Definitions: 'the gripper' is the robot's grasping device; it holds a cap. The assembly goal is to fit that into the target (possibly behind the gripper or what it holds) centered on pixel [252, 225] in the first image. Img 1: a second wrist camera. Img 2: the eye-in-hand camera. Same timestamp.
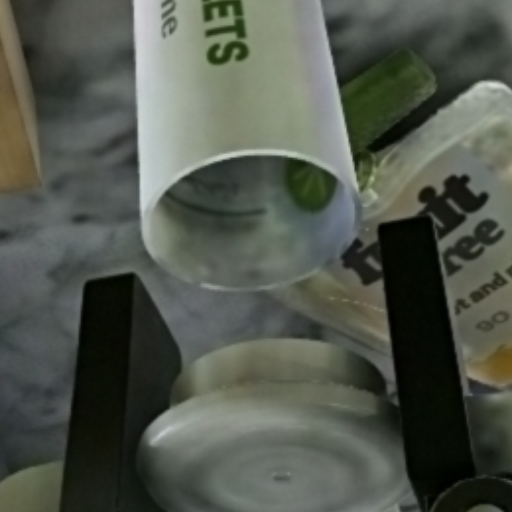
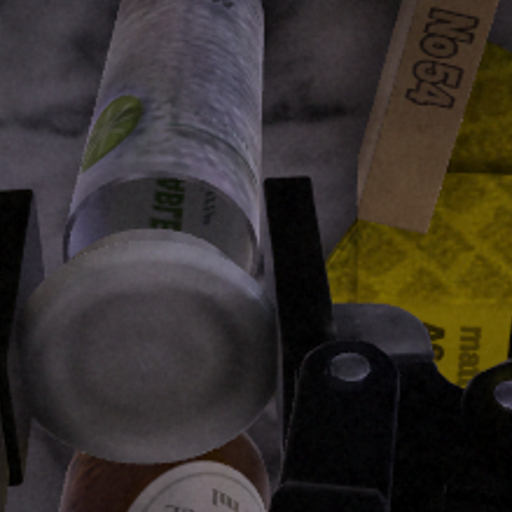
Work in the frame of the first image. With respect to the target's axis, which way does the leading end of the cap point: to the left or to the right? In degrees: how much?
4° right
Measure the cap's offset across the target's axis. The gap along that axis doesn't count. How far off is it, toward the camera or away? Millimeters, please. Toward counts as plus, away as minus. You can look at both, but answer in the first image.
-7 mm
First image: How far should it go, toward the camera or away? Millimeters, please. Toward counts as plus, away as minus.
+7 mm
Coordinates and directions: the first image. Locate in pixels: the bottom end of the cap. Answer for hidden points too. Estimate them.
(278, 398)
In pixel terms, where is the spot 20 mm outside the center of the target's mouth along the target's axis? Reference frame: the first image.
(268, 349)
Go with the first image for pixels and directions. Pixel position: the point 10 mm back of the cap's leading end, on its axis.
(281, 470)
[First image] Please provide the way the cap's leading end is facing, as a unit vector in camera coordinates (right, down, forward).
[-0.02, -0.77, 0.63]
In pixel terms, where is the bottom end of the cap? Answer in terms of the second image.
(149, 312)
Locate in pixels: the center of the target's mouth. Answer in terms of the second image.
(160, 254)
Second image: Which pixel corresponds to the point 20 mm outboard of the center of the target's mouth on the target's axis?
(149, 338)
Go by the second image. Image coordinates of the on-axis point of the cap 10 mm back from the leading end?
(148, 360)
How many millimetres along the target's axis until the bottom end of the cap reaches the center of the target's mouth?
23 mm
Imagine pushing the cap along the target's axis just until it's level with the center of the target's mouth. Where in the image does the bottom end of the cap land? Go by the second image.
(163, 216)
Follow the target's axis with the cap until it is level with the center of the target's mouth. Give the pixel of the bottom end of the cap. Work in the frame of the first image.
(260, 255)
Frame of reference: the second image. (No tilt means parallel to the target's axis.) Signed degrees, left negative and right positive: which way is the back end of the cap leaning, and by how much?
+4°
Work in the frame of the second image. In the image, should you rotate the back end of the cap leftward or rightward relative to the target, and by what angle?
Leftward, 4°
